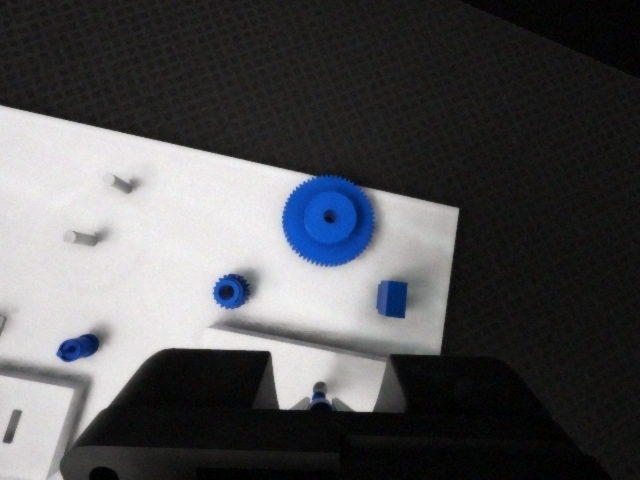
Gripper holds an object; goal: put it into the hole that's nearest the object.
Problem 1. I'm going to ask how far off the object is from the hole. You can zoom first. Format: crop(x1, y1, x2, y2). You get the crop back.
crop(260, 340, 360, 440)
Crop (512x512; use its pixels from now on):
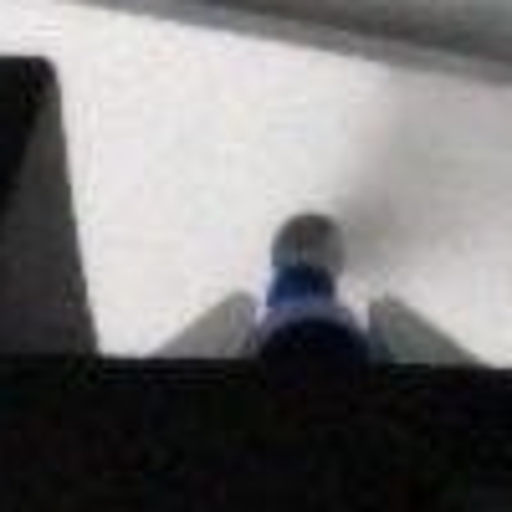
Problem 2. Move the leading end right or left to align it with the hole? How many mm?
2 mm right
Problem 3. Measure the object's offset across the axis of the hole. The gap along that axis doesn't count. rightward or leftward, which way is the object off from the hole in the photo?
leftward
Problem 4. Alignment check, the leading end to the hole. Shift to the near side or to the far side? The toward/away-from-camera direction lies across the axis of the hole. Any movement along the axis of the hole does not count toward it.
Near side
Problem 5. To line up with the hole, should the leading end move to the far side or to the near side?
Near side
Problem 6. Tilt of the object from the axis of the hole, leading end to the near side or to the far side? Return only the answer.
Far side
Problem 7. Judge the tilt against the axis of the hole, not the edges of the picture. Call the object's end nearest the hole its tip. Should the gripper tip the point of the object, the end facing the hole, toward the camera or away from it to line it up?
Toward the camera
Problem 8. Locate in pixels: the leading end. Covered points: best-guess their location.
[300, 301]
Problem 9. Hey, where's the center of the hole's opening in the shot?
[310, 254]
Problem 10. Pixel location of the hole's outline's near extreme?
[302, 214]
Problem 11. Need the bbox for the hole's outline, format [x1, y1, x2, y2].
[272, 213, 348, 295]
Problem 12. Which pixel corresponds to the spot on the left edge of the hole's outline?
[272, 263]
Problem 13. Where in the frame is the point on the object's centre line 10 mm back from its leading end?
[305, 329]
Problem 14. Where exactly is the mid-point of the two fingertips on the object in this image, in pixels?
[306, 334]
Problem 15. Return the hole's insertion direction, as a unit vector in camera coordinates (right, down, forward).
[-0.08, 0.14, 0.99]
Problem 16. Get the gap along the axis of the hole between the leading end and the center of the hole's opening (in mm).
7
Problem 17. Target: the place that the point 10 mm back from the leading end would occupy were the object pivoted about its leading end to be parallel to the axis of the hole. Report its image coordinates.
[307, 340]
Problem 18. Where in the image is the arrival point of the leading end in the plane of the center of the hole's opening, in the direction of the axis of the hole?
[296, 275]
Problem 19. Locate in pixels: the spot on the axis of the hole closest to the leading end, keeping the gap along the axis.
[315, 278]
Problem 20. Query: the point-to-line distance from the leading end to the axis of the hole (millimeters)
3
